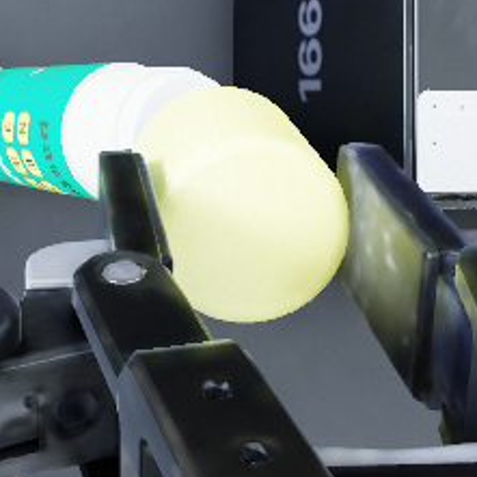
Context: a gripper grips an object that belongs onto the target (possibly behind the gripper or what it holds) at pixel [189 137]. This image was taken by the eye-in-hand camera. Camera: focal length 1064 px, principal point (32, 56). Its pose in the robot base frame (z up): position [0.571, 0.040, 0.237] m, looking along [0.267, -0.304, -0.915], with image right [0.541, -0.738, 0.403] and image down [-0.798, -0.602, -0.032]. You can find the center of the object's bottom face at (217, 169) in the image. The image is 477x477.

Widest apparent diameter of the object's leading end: 174 px
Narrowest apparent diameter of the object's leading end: 162 px
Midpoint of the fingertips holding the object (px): (236, 202)
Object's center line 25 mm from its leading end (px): (245, 223)
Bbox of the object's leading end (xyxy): [130, 86, 303, 250]
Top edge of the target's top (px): (194, 71)
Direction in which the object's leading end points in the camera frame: [-0.01, -0.23, 0.97]
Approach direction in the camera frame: [-0.40, 0.03, 0.91]
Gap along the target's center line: 12 mm
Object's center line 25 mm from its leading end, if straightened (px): (307, 180)
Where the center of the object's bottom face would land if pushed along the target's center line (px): (182, 165)
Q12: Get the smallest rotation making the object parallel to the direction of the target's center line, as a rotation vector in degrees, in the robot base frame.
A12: [9, 26, 0]
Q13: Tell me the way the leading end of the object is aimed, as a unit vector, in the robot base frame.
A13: [0.44, -0.15, -0.89]
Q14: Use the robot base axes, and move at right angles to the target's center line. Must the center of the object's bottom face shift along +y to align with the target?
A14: Yes
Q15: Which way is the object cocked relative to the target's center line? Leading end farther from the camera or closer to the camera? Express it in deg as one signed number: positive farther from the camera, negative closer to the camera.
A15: 21.6
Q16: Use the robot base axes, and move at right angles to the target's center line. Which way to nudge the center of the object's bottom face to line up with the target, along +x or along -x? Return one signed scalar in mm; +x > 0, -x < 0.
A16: 5
